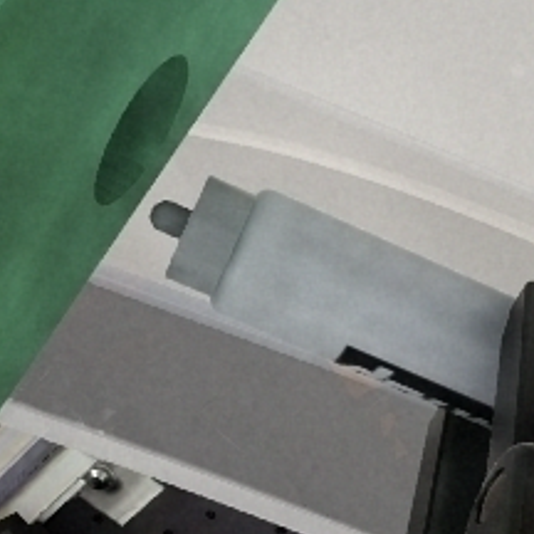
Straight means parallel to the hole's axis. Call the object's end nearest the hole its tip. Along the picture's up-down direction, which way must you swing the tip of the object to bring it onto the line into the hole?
Upward
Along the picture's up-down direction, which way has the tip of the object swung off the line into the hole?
Downward
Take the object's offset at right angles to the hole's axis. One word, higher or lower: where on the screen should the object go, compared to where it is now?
higher
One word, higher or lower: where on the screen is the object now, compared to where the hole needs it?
lower
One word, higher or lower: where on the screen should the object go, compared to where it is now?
higher
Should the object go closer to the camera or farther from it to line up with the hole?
Closer
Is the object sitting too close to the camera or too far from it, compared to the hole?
Too far
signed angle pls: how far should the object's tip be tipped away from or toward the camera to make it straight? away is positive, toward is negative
+11°
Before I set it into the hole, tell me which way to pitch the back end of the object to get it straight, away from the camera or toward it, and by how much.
Toward the camera by 11°
